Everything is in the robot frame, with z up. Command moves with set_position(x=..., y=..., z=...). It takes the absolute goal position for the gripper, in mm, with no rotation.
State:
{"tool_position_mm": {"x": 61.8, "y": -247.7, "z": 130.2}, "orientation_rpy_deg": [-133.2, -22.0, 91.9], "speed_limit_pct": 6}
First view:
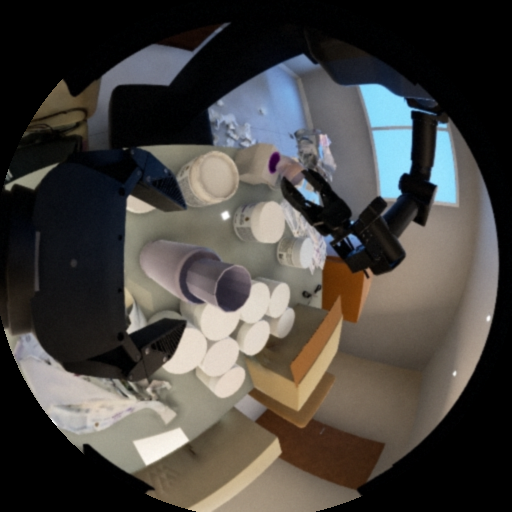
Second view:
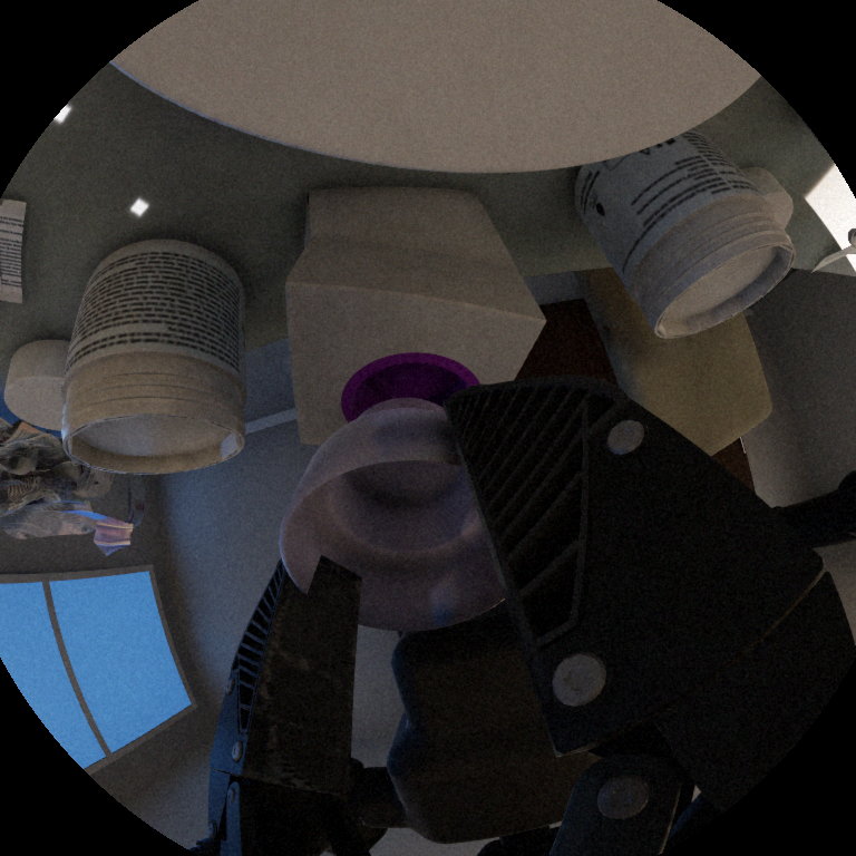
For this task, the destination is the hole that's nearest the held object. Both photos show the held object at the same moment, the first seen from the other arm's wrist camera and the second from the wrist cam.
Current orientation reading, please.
[-133.2, -22.0, 91.9]
